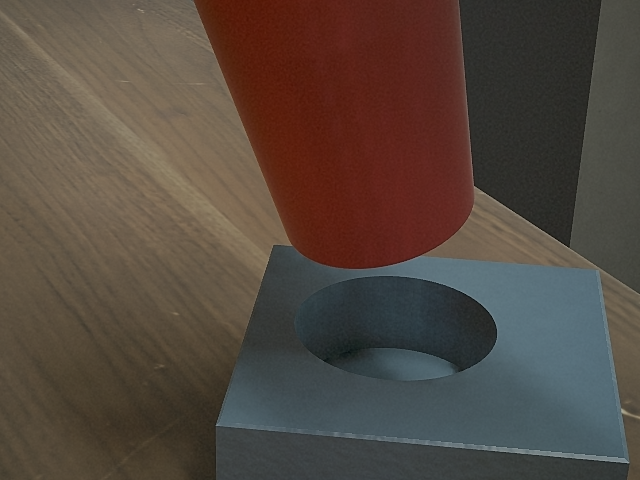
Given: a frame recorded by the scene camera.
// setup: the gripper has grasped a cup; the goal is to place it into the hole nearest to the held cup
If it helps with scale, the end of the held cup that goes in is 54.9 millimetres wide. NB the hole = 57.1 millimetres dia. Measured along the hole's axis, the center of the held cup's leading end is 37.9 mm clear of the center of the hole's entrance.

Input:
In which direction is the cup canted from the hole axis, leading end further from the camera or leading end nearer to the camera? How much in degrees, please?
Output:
Further, 10 deg
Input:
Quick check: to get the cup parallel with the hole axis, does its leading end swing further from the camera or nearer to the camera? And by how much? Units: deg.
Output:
Nearer, 10 deg
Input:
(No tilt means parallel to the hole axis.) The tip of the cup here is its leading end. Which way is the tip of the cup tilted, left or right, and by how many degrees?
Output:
Right, 13 degrees
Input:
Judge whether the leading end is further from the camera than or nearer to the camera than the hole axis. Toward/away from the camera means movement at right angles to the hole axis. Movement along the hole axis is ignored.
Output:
Nearer
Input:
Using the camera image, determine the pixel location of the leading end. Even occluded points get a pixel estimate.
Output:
(379, 210)
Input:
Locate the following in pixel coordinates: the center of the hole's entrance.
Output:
(395, 324)
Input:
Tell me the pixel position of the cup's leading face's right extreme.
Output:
(475, 197)
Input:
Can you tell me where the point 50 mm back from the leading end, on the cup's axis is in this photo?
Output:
(340, 45)
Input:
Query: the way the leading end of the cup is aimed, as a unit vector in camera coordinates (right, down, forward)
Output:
[0.21, 0.79, 0.57]
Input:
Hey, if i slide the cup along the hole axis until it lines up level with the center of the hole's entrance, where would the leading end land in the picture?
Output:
(372, 332)
